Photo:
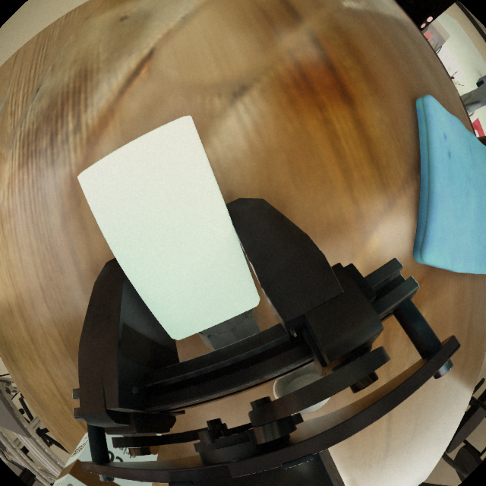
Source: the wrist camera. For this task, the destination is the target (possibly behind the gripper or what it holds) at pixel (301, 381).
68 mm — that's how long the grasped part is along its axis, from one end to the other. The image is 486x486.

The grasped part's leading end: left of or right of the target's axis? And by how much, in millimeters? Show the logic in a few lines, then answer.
Leading end at (234,332), target at (301,381)
Gap along the axis ≈ 40.1 mm
Pushed straight in, it lands at (273,398)
Its miss has a component of 33.1 px left
Scale that way ≈ 2.25 px/mm
Offset = 33.1 / 2.25 = 14.7 mm
=> left, 14.7 mm
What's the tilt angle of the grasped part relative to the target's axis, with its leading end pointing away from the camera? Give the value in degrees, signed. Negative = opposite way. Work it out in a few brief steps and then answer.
If it were straight, the grasped part would be seen about 62° from end-on
It's seen about 62° from end-on
Its tail end leans 62 - 62 = 0°
=> 0
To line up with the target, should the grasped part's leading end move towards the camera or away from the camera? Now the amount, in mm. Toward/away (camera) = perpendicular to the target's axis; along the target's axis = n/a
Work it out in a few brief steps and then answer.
Leading end at (234,332), target at (301,381)
Gap along the axis ≈ 40.1 mm
Pushed straight in, it lands at (273,398)
Its miss has a component of 2.4 px towards the camera
Scale that way ≈ 1.54 px/mm
Offset = 2.4 / 1.54 = 1.6 mm
=> away, 1.6 mm
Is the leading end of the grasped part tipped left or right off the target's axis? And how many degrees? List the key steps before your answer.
Leading end at (234,332)
50 mm back along its center line: (168,202)
If it were straight, that would be at (169,202)
The difference has a component of 0.5 px left
At about 3.09 px/mm, that's 0.5 / 3.09 = 0.2 mm
Its tail end leans asin(0.2 / 50) = 0° that way
=> 0°
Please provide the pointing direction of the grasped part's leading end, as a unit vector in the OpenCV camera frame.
[0.41, 0.90, 0.15]
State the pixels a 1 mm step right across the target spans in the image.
2.2
